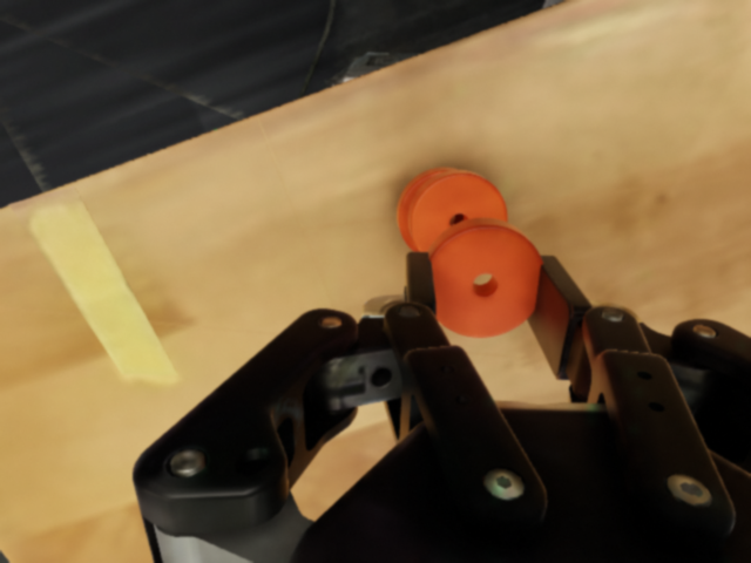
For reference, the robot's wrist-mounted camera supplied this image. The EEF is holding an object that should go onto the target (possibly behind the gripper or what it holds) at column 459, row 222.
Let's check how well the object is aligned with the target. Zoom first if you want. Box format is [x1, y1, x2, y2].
[360, 90, 600, 330]
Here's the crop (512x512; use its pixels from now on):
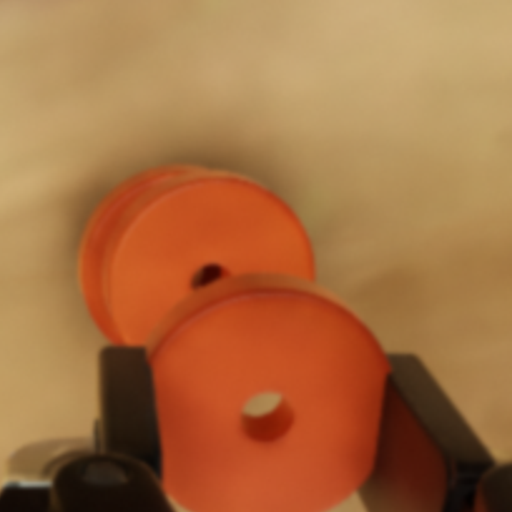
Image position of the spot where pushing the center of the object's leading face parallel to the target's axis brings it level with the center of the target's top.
(208, 325)
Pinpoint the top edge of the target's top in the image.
(218, 177)
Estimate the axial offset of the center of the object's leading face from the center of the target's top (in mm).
34 mm
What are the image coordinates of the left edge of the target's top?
(107, 285)
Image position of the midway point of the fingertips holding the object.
(250, 405)
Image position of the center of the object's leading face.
(254, 390)
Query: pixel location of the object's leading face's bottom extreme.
(245, 501)
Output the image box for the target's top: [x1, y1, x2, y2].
[109, 178, 316, 383]
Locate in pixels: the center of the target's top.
(212, 283)
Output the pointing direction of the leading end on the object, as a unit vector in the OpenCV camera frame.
[0.03, -0.37, 0.93]
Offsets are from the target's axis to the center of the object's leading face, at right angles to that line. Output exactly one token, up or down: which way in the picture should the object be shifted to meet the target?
up
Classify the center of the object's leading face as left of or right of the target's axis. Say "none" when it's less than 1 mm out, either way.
none
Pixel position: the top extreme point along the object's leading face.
(263, 269)
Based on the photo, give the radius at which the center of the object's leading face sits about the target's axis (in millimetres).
8 mm
